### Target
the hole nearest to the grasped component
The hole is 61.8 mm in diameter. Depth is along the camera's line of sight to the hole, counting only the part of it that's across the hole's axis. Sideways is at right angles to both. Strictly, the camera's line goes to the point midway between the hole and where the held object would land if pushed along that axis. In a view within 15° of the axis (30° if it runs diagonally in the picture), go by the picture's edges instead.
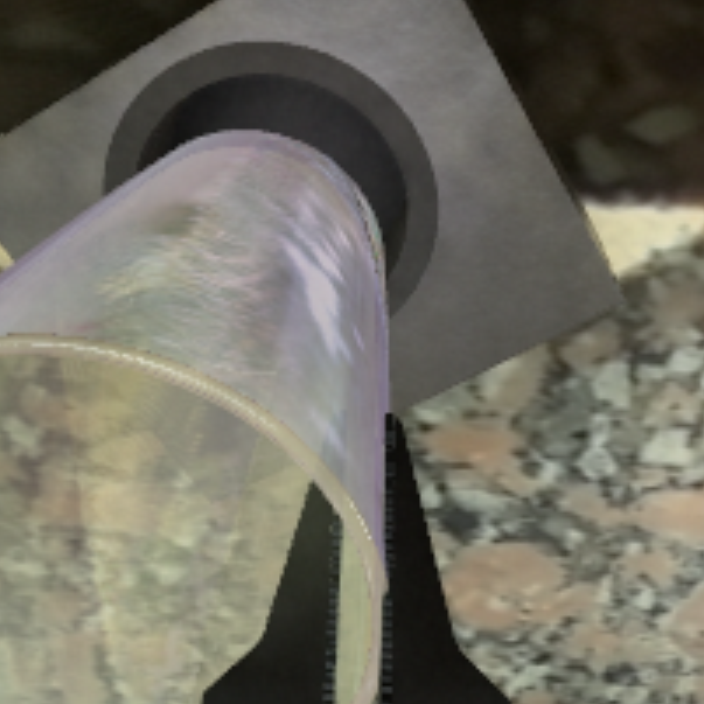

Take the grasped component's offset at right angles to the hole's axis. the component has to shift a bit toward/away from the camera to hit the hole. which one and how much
toward, 4.7 mm
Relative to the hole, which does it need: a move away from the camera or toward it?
toward
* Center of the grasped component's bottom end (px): [255, 253]
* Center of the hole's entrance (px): [271, 211]
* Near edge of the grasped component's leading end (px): [303, 140]
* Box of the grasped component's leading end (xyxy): [129, 129, 382, 365]
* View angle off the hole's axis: 22.3°
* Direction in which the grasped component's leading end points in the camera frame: [0.03, -0.40, 0.91]
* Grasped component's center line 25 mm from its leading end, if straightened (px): [234, 304]
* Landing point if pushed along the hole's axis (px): [265, 229]
